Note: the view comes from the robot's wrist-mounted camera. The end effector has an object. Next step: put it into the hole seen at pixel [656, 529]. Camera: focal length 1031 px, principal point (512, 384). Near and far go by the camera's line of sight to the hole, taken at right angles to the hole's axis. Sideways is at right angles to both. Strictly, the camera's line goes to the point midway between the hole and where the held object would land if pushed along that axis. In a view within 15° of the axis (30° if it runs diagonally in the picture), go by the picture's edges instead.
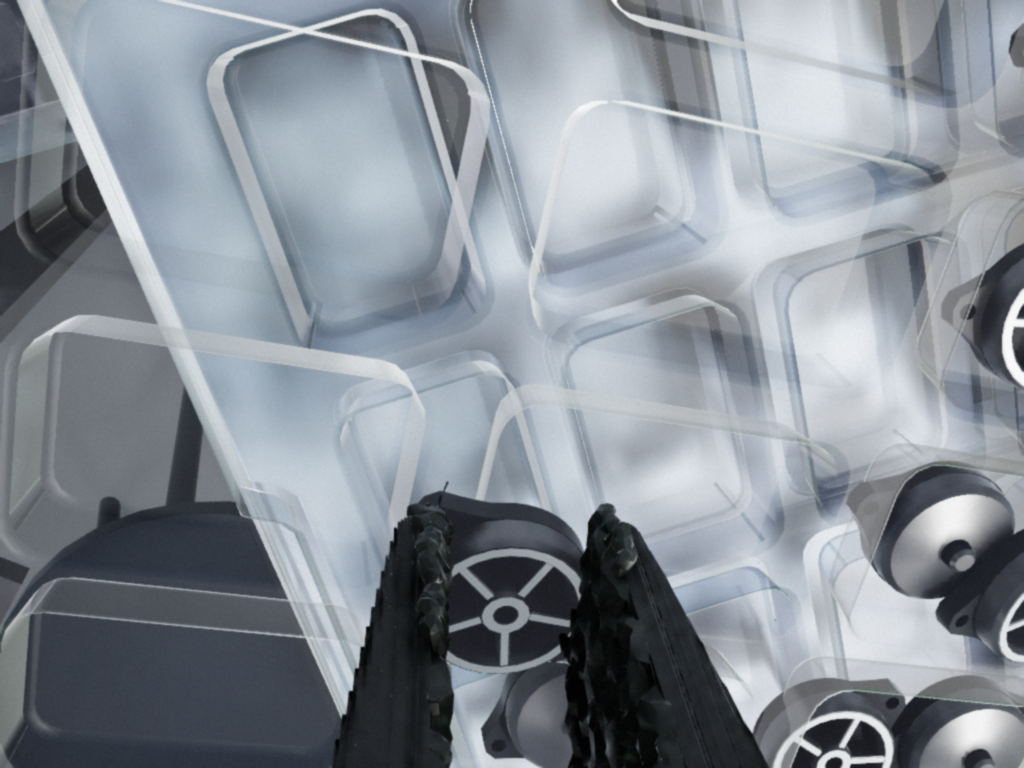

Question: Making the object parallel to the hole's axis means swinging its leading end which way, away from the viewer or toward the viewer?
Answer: away

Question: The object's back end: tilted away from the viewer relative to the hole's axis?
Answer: yes

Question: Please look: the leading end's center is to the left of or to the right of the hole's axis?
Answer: left

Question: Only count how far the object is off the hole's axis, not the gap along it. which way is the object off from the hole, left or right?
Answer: left

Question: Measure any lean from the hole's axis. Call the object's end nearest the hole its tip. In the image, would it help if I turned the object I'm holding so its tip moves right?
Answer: No

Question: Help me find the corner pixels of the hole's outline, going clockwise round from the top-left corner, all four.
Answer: (507, 399), (854, 451), (784, 640), (458, 606)

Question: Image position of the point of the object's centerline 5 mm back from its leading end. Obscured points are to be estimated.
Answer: (504, 604)

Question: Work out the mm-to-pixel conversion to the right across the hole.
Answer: 8.6

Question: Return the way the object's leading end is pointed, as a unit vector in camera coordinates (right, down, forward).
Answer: [-0.11, -0.51, 0.85]

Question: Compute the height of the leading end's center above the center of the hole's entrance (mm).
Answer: 5.9 mm

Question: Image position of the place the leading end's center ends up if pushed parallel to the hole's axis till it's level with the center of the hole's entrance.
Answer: (492, 544)

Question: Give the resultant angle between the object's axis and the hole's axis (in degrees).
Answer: 9°
